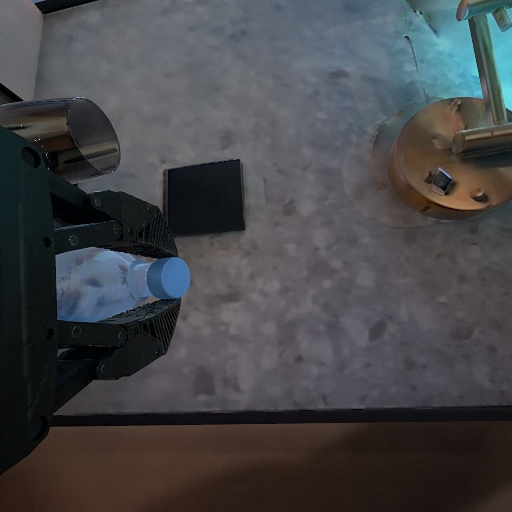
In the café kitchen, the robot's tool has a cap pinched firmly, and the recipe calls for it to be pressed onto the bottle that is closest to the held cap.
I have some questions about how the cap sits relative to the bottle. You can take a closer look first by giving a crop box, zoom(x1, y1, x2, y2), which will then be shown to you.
zoom(110, 230, 210, 330)
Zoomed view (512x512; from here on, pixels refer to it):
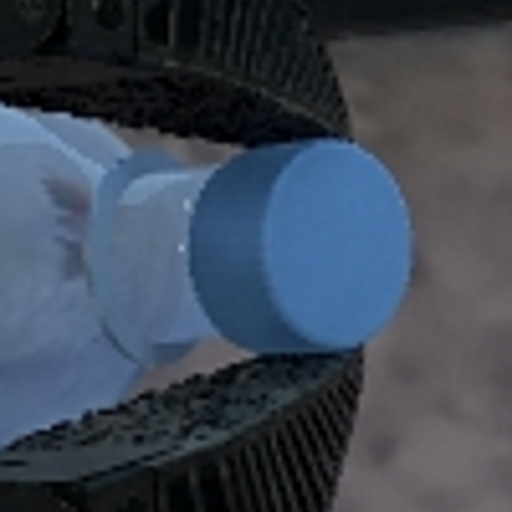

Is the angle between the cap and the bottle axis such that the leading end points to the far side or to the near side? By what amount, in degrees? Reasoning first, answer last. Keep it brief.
If it were straight, the cap would be seen about 62° from end-on
It's seen about 44° from end-on
Its back end leans 62 - 44 = 18° to the near side, so its leading end points to the far side
Answer: far side, 18 degrees

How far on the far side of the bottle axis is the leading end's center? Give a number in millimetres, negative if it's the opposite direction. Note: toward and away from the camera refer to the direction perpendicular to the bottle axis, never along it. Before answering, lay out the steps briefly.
Leading end at (272, 250), bottle at (225, 250)
Gap along the axis ≈ 7.0 mm
Pushed straight on, it lands at (227, 254)
Its miss has a component of 1.3 px to the far side
Scale that way ≈ 3.63 px/mm
Offset = 1.3 / 3.63 = 0.4 mm
Answer: +0.4

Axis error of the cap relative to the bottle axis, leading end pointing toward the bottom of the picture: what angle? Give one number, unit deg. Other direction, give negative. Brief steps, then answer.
Leading end at (272, 250)
10 mm back along its center line: (323, 245)
If it were straight, that would be at (336, 243)
The difference has a component of 0.5 px toward the bottom of the picture
At about 6.95 px/mm, that's 0.5 / 6.95 = 0.1 mm
Its back end leans asin(0.1 / 10) = 1° that way, so its leading end points toward the top of the picture
Answer: -1

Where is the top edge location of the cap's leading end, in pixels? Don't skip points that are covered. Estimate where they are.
(264, 146)

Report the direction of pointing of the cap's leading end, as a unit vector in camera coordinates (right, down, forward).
[-0.89, 0.10, 0.44]

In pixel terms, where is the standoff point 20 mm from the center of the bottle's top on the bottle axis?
(354, 238)
